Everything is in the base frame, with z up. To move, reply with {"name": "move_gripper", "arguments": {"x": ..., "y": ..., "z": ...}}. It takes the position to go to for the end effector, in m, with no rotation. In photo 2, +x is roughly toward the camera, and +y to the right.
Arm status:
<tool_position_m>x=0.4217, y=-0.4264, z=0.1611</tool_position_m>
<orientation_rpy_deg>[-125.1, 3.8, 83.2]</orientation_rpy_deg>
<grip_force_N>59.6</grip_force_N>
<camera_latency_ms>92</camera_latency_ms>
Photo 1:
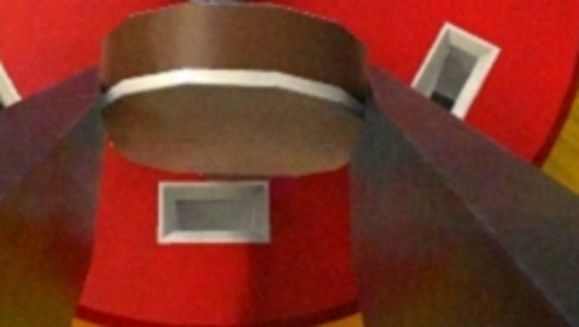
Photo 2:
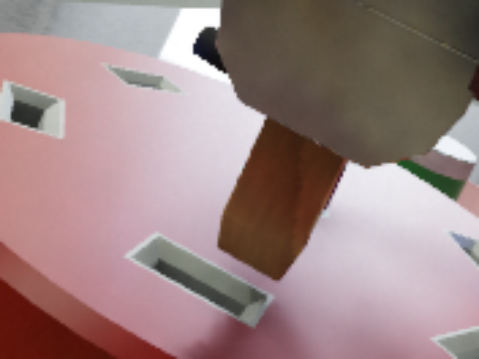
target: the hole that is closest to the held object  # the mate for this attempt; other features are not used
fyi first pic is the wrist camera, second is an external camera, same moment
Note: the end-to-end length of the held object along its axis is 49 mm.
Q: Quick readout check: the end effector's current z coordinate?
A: 0.1611 m

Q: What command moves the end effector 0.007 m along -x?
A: {"name": "move_gripper", "arguments": {"x": 0.4147, "y": -0.4264, "z": 0.1611}}

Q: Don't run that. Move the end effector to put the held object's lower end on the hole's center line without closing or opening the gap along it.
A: {"name": "move_gripper", "arguments": {"x": 0.4259, "y": -0.4297, "z": 0.1611}}
